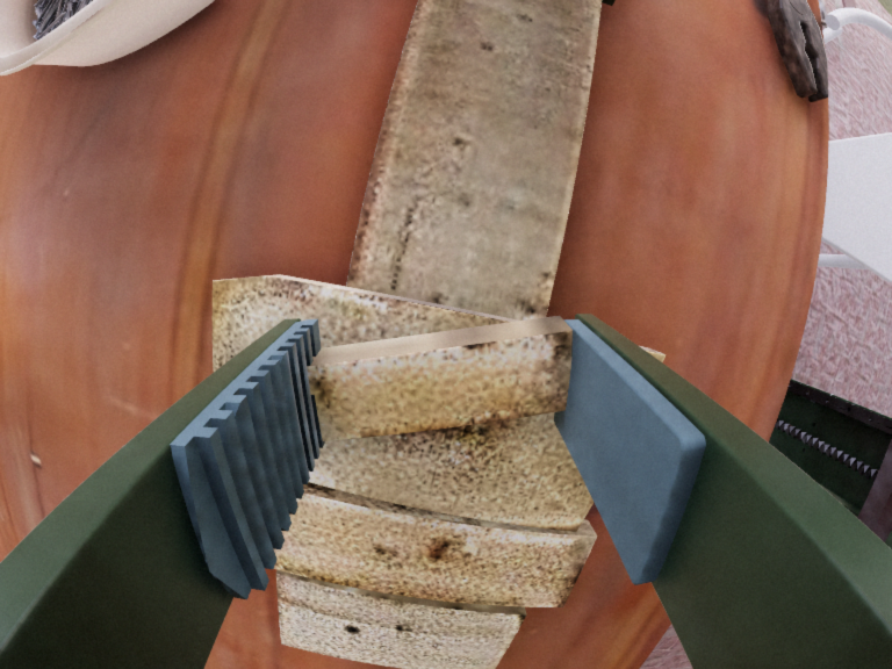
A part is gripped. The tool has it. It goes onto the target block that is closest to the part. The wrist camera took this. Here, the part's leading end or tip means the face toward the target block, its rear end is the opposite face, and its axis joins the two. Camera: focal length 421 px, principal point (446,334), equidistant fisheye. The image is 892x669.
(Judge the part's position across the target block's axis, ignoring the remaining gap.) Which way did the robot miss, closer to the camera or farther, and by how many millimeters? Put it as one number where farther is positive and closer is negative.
-11 mm

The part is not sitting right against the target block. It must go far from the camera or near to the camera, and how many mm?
Far from the camera, by 11 mm.

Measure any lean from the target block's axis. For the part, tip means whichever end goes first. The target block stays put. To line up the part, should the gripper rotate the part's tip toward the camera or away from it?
Rotate the tip 11.5° away from the camera.

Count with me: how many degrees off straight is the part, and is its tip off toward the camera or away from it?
11.5 degrees, toward the camera.

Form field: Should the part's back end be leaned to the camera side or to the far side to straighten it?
The back end should be leaned 11.5° to the camera side.

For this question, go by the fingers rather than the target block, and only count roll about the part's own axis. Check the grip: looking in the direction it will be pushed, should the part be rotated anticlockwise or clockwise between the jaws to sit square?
It should be rotated clockwise between the jaws.

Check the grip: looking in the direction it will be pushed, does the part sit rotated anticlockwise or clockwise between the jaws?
It sits rotated anticlockwise between the jaws.

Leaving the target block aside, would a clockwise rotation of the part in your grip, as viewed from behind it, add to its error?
No

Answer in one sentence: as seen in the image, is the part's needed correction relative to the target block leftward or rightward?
Its needed correction is leftward.

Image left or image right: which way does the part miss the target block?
Image right

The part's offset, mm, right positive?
3 mm
